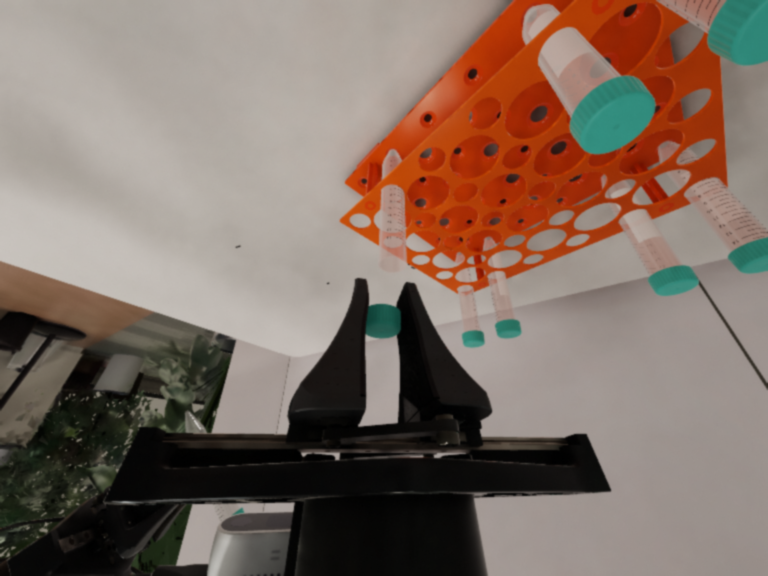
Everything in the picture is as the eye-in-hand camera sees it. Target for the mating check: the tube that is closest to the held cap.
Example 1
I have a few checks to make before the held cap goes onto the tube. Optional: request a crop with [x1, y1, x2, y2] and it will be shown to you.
[330, 220, 470, 360]
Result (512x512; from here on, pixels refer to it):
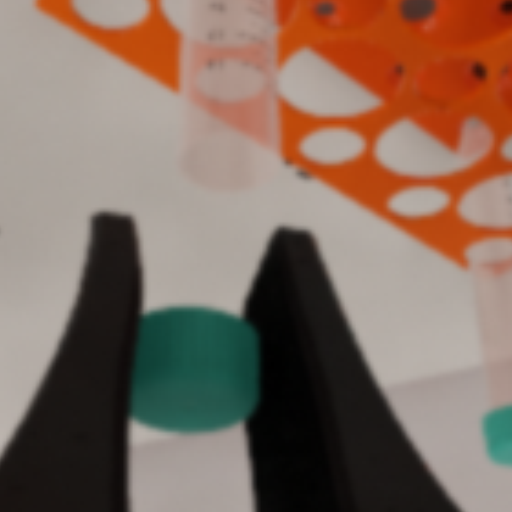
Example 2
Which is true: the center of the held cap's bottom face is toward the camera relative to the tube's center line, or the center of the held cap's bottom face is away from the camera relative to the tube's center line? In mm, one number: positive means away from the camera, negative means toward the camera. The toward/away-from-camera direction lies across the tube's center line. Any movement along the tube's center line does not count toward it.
5.3
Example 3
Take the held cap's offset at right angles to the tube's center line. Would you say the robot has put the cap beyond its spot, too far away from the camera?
Yes
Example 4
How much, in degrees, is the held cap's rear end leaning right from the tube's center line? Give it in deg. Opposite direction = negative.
1.4
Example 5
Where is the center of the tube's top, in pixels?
(228, 163)
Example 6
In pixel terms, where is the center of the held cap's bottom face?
(188, 342)
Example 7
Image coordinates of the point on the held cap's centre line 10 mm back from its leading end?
(188, 402)
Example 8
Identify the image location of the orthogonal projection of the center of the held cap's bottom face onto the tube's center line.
(225, 327)
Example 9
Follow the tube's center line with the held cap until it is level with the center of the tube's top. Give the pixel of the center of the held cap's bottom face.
(194, 181)
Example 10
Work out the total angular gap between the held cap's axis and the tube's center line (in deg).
3.7°
